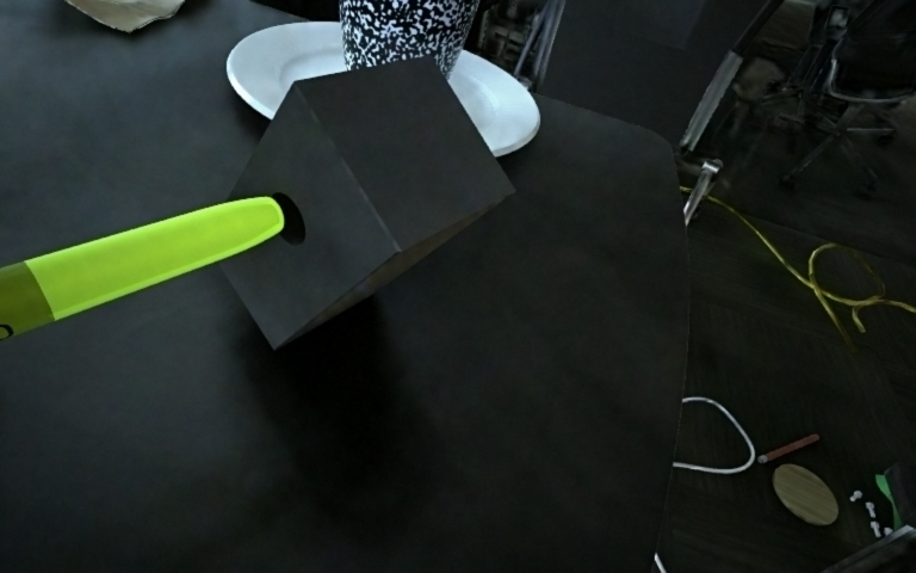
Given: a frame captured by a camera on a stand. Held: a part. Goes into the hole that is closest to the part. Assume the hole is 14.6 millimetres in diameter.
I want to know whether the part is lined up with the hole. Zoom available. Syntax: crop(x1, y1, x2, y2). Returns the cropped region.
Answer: crop(90, 60, 350, 320)
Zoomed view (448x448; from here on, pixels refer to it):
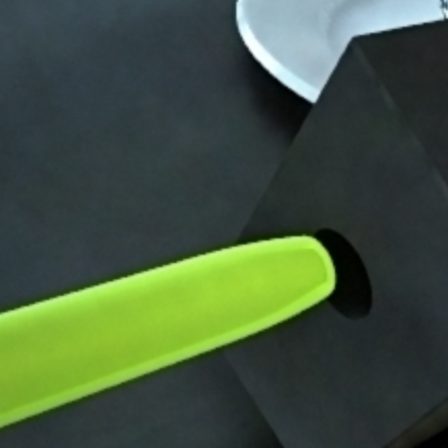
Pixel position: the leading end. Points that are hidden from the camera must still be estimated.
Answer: (321, 264)
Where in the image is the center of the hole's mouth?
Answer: (340, 275)
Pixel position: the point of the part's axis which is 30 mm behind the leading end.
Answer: (108, 334)
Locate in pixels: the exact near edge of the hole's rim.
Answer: (364, 266)
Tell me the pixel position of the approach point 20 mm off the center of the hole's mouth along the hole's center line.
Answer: (219, 323)
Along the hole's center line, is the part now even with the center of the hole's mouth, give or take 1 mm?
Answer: No
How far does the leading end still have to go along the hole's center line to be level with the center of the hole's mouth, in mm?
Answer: 3.7 mm
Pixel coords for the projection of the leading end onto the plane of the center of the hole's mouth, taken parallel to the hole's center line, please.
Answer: (342, 256)
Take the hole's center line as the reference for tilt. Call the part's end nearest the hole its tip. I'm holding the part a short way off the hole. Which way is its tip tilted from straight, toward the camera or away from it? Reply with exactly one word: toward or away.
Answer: toward
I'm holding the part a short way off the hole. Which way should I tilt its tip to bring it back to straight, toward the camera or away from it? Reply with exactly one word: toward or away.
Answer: away
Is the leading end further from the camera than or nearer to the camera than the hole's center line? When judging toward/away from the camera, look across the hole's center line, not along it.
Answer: Nearer
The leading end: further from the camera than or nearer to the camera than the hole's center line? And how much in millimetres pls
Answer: Nearer, 2.7 mm
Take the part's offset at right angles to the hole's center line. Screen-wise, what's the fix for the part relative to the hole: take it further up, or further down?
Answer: Take it further down on the screen.
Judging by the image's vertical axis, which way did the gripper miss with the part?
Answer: Up
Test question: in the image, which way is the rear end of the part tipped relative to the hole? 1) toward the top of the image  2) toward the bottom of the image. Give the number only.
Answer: 1
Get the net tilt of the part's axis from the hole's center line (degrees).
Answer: 5°
